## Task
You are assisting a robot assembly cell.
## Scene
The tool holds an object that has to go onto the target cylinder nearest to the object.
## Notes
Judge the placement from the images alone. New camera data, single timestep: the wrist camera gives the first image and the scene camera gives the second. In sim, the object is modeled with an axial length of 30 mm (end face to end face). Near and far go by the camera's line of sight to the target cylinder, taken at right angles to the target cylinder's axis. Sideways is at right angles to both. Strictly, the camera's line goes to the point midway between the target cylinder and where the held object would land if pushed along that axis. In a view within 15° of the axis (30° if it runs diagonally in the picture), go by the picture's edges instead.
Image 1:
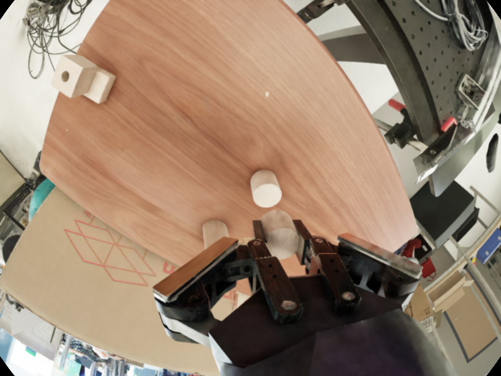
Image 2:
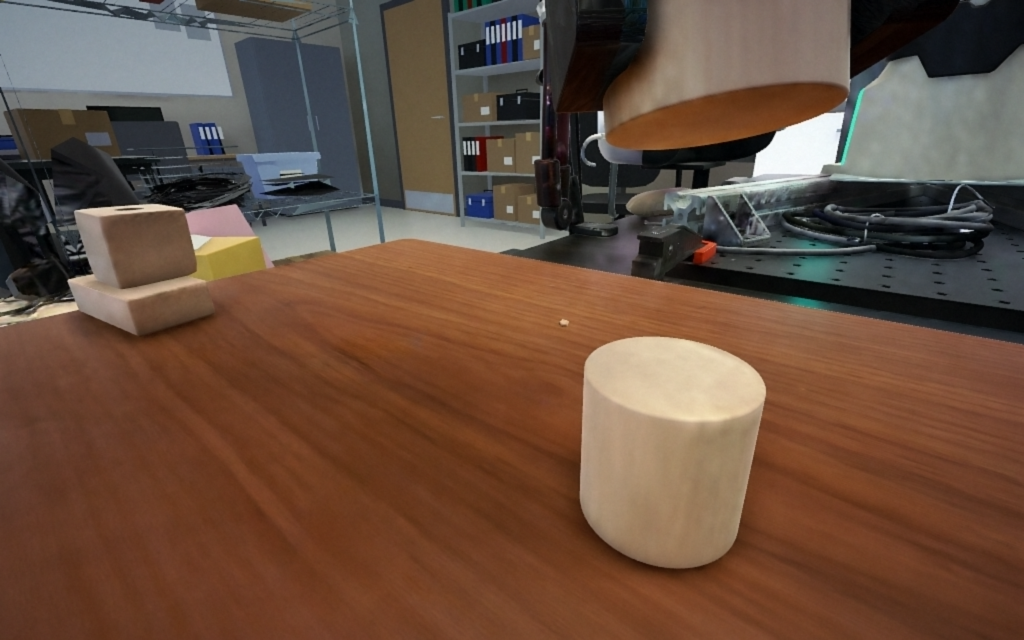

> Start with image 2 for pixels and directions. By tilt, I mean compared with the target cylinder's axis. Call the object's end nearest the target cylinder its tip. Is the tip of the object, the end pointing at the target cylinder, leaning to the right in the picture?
Yes
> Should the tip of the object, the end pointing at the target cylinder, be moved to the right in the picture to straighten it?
No
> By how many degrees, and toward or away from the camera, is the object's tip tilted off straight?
11 degrees, toward the camera.
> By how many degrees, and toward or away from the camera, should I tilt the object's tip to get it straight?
11 degrees, away from the camera.
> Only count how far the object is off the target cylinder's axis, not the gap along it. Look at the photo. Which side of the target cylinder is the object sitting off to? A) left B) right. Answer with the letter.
B
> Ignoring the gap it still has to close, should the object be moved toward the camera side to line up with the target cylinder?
No
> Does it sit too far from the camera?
No.
